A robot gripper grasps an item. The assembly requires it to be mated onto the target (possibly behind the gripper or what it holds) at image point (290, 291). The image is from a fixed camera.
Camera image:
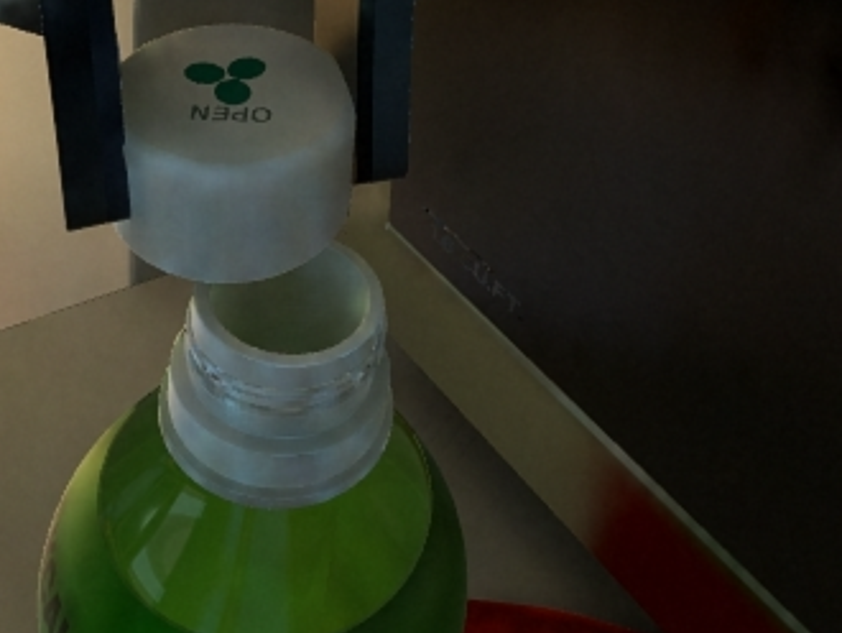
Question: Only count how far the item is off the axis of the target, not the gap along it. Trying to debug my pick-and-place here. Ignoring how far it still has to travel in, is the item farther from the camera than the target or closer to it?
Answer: Farther
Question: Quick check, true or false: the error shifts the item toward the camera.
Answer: False
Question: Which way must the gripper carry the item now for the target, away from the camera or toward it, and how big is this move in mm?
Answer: Toward the camera, 3 mm.
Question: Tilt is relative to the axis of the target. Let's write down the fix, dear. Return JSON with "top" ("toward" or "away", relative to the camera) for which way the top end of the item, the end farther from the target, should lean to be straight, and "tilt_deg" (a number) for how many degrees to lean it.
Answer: {"top": "away", "tilt_deg": 3}
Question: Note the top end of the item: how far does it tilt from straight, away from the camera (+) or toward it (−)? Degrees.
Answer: -3°
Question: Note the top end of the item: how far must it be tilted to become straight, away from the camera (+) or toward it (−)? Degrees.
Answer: 3°
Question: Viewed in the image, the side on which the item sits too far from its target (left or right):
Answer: Left
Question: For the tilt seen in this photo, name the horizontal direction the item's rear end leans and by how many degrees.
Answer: Left, 3°
